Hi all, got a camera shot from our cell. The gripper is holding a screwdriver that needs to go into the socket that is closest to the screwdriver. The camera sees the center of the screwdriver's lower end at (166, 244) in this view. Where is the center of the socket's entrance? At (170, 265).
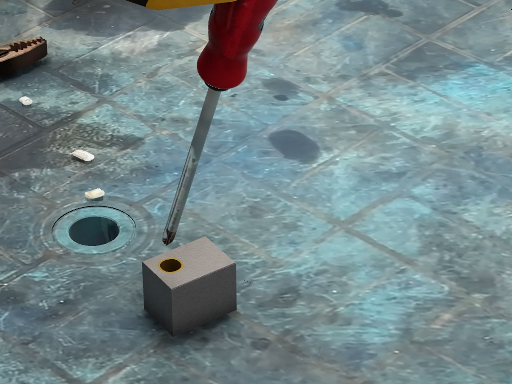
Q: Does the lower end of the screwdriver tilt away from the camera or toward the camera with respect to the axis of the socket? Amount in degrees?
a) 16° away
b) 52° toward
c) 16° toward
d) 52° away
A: a

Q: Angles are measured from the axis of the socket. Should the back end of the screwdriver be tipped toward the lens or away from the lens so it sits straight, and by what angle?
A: Away from the lens, 16°

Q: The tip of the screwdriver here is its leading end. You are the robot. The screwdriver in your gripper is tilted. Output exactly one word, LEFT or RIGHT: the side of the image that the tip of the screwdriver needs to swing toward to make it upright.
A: RIGHT

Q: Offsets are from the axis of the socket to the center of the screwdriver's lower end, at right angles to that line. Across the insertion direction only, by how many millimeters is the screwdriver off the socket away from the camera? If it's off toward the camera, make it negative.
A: -2.5 mm

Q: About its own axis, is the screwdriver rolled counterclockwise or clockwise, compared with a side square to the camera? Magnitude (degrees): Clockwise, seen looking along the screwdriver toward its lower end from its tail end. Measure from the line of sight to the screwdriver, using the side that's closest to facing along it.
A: Hard to tell from this view: somewhere between 62° clockwise and 29° clockwise. I'd look again from closer, or from another side.

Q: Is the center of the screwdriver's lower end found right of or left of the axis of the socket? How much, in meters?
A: 0.0018 m left

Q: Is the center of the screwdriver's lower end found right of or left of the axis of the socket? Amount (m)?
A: 0.0018 m left

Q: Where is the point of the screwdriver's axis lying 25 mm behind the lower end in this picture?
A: (176, 212)

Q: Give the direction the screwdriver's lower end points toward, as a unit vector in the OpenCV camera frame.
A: [-0.22, 0.62, 0.75]

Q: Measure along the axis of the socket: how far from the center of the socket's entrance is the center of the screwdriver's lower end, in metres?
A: 0.0149 m

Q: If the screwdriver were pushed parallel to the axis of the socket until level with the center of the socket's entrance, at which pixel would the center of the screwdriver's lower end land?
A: (167, 268)

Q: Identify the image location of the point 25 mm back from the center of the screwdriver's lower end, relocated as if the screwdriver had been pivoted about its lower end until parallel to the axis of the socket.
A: (164, 202)

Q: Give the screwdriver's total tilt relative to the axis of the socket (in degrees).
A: 20
